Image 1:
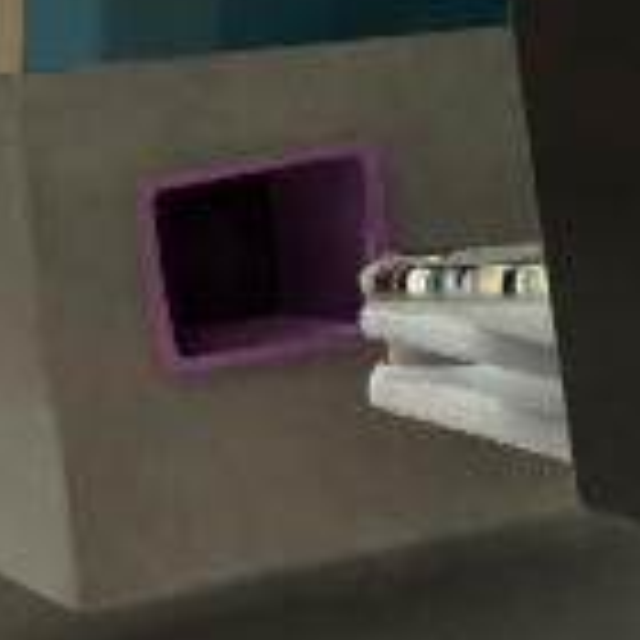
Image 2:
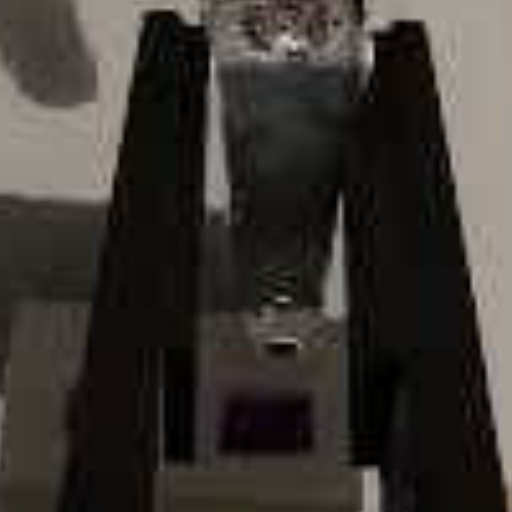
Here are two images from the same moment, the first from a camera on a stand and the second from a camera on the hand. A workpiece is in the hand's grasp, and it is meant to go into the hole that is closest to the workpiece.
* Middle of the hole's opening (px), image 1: (269, 254)
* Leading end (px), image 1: (404, 319)
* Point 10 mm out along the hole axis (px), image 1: (334, 260)
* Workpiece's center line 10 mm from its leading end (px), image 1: (505, 329)
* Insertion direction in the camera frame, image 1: [-0.54, -0.03, 0.84]
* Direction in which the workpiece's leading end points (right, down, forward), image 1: [-0.62, -0.03, 0.78]
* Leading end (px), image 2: (282, 341)
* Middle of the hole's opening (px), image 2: (267, 422)
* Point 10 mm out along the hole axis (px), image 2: (275, 390)
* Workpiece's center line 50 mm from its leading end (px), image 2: (289, 104)
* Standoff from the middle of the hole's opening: 18.8 mm
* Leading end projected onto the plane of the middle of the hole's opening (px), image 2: (267, 405)
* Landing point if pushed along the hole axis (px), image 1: (274, 302)
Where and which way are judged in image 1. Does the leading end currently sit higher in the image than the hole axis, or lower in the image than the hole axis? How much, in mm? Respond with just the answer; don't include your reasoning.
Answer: Lower, 2.8 mm
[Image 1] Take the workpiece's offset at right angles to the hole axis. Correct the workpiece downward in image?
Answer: No
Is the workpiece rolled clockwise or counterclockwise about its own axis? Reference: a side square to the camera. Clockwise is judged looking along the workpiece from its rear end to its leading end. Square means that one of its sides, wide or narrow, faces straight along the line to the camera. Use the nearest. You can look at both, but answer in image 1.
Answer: Counterclockwise
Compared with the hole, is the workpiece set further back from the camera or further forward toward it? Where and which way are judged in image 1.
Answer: Further back
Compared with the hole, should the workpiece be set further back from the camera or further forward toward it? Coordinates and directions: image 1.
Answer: Further forward
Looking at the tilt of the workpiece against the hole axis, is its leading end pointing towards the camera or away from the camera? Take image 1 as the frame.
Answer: Towards
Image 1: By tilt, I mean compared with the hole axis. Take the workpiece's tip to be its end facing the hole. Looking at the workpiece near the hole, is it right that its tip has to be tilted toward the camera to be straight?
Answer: No
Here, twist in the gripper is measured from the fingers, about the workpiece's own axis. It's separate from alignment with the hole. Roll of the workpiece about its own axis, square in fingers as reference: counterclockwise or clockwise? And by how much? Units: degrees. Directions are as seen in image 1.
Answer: Clockwise, 2 degrees
